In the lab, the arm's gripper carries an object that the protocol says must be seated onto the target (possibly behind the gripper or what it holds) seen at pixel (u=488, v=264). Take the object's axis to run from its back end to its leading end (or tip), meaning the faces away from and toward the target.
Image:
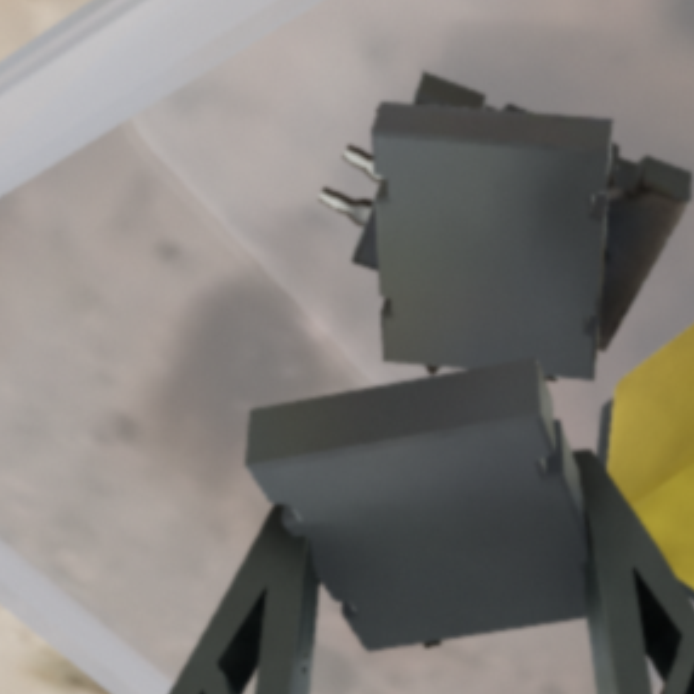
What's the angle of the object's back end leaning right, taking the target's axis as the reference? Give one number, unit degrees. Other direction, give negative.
10
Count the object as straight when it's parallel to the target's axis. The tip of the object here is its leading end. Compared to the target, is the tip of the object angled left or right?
Left.
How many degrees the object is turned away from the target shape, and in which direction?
14° counterclockwise
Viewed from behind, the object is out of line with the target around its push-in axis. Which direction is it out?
Counterclockwise
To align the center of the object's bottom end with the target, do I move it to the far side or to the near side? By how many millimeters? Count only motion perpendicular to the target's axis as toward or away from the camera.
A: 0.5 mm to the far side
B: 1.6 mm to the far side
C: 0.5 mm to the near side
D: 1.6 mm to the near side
B
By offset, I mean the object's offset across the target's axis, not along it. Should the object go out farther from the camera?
Yes
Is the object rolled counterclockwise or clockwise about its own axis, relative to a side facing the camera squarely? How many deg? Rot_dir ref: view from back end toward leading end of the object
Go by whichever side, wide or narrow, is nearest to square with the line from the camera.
15 deg counterclockwise
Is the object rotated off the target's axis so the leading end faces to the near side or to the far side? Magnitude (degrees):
8 deg to the near side
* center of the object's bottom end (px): (443, 487)
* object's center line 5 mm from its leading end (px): (444, 547)
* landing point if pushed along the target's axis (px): (492, 250)
